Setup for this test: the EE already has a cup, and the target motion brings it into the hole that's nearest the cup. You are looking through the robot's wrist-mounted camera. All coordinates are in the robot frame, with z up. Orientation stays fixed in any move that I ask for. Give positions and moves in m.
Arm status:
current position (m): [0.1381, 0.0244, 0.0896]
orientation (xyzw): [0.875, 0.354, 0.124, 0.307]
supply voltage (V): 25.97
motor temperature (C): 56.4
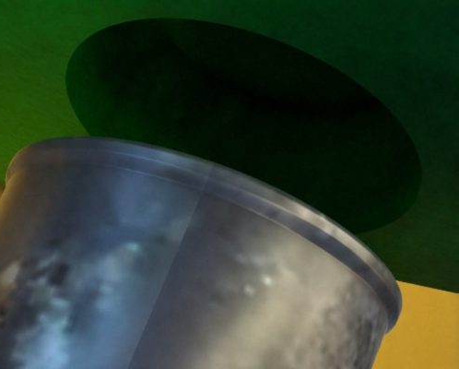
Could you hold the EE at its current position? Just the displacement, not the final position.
[0.0000, 0.0000, 0.0000]
